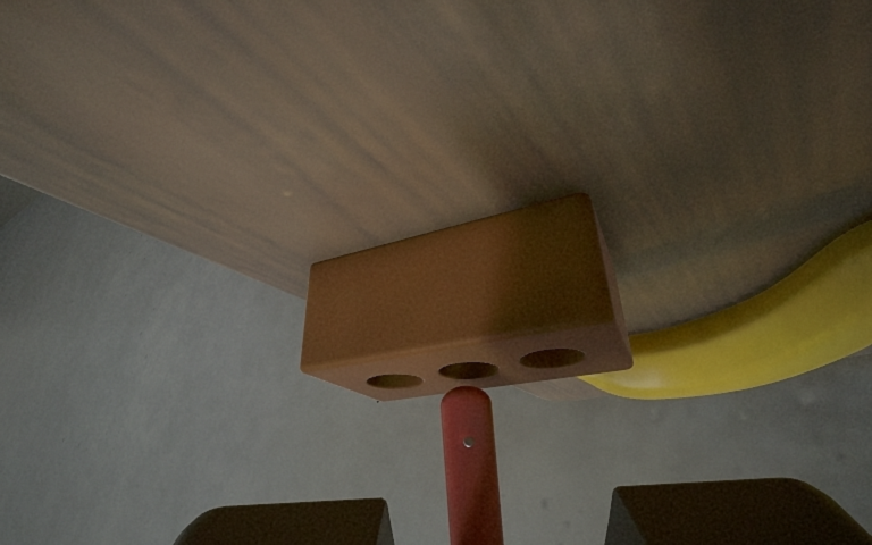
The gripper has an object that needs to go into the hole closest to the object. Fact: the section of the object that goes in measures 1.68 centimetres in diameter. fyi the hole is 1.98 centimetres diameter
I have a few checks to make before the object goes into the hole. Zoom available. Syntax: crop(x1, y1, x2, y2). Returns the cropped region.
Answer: crop(330, 295, 580, 545)
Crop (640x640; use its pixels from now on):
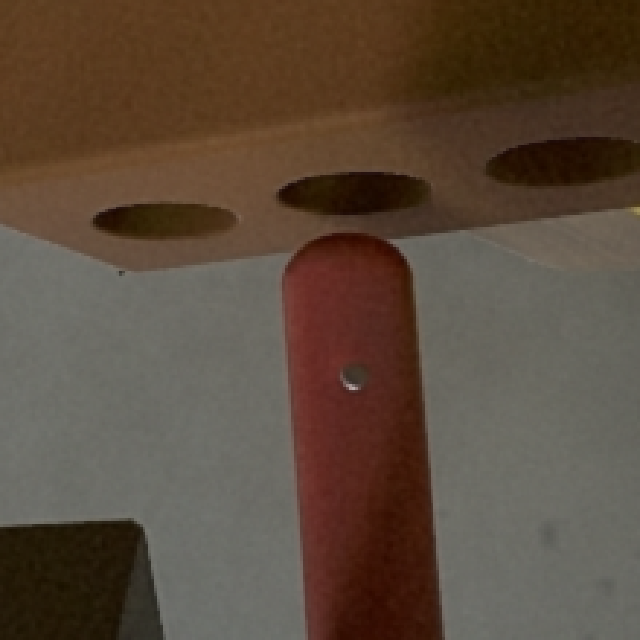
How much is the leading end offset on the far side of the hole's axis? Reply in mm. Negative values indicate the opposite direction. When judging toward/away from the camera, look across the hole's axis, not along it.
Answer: +1.6
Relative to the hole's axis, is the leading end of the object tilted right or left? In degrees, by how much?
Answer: Left, 0.9 degrees
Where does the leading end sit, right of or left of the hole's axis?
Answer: Left
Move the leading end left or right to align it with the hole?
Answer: Right
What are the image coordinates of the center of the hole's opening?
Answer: (354, 193)
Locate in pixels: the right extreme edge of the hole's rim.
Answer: (432, 189)
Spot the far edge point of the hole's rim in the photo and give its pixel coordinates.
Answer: (355, 213)
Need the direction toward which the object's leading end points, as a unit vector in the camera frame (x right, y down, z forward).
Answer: [-0.05, -0.88, 0.47]
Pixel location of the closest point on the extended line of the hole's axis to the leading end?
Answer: (357, 233)
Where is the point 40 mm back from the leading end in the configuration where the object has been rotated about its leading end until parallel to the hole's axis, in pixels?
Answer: (365, 583)
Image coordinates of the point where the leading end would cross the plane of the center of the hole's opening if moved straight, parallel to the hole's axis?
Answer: (341, 197)
